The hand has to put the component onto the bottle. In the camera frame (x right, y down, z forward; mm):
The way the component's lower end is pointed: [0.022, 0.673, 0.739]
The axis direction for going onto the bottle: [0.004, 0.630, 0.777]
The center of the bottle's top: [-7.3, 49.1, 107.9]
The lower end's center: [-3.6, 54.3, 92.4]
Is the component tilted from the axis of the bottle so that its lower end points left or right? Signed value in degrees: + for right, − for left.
1.1
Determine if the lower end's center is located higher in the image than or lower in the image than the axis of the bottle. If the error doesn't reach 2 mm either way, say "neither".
lower
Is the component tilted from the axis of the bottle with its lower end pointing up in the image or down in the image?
down
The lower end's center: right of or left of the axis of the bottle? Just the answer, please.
right
